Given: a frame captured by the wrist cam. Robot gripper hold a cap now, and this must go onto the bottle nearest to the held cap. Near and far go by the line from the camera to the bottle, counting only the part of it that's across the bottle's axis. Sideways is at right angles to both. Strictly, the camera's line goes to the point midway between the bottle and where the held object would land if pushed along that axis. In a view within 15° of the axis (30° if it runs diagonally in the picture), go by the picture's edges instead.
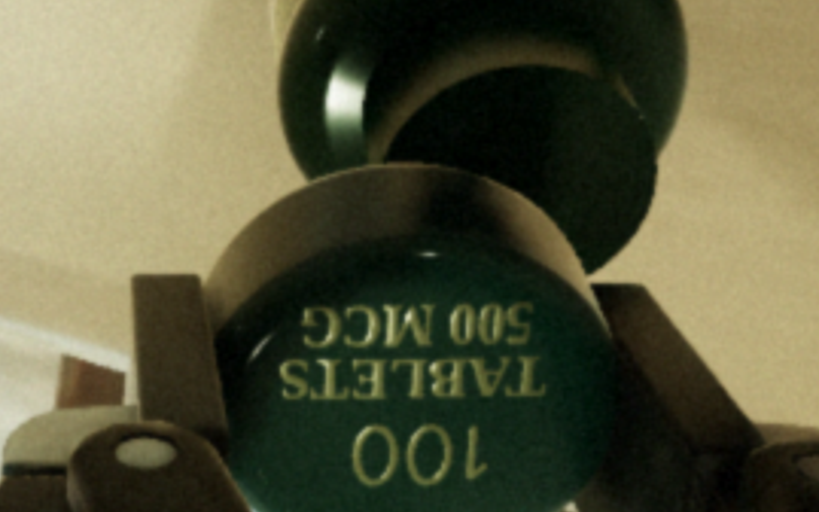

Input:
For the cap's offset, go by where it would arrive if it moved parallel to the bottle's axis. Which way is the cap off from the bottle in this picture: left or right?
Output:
left

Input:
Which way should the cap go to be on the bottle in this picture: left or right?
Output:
right
